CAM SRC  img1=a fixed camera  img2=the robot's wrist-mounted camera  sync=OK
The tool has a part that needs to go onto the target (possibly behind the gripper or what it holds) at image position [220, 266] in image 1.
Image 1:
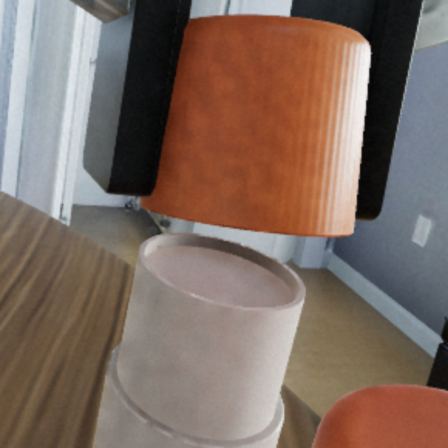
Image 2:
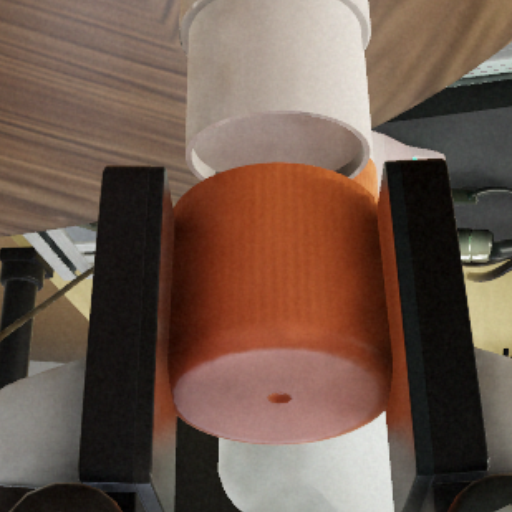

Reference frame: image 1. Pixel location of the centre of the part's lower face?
[241, 217]
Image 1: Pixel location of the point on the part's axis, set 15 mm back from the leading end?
[252, 107]
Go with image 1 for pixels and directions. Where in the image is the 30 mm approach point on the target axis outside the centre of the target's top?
[267, 60]
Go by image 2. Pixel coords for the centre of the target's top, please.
[278, 158]
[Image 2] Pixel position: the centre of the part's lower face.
[277, 231]
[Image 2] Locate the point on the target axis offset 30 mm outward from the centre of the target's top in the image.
[284, 382]
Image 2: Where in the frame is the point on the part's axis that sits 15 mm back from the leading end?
[278, 330]
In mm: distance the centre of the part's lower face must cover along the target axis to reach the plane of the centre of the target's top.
9.0 mm
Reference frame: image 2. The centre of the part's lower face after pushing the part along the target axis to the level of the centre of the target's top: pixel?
[275, 170]
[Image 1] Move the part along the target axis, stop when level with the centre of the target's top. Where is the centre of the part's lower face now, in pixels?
[227, 276]
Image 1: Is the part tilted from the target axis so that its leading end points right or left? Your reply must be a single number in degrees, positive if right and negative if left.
7
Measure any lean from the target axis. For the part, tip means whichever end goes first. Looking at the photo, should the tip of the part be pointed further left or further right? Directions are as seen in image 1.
It should be pointed further left.
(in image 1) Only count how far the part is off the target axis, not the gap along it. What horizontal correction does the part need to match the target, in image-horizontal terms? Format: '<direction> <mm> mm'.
left 1.2 mm
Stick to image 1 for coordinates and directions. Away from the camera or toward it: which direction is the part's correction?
Away from the camera.
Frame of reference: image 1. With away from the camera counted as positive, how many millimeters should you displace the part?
3.1 mm
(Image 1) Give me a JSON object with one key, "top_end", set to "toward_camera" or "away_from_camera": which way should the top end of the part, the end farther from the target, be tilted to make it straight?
{"top_end": "toward_camera"}
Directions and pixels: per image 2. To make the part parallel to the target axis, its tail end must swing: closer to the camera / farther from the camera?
farther
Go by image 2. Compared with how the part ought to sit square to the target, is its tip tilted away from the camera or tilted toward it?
Away from the camera
